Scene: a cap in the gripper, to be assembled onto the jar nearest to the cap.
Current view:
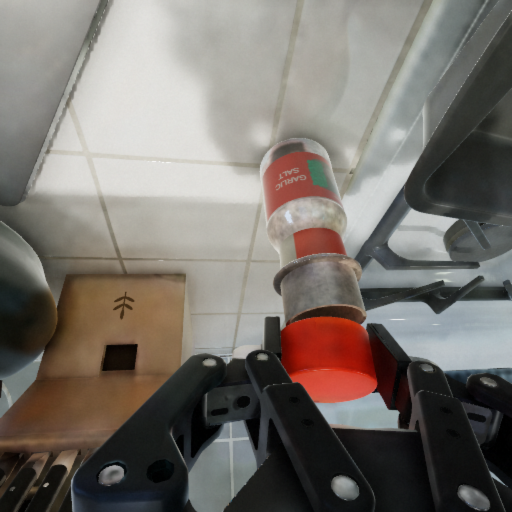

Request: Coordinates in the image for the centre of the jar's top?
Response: (325, 322)
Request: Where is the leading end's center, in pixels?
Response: (322, 338)
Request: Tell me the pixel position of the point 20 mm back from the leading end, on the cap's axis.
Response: (325, 380)
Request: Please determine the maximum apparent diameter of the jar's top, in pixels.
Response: 82 px
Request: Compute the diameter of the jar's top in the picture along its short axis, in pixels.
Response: 31 px
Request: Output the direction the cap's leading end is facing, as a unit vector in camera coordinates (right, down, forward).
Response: [0.04, -0.77, 0.64]
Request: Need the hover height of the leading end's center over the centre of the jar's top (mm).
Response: 4.7 mm
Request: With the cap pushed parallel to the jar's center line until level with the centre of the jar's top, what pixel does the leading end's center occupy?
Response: (320, 329)
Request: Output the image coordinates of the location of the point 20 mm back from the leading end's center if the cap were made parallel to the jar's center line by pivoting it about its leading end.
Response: (330, 381)
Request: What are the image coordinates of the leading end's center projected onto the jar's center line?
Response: (327, 331)
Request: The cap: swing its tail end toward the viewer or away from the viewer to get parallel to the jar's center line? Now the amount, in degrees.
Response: Away, 6°
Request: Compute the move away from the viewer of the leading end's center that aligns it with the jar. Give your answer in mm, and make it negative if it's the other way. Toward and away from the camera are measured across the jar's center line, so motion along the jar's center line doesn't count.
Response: -7.5
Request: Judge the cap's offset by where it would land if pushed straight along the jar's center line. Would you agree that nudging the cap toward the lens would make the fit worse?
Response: No
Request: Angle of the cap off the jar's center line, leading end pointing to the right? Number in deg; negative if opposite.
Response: +5
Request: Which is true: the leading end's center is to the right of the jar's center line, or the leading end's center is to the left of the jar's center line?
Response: Left
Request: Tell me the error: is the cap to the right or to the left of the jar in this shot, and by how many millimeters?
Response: To the left, 3.1 millimeters
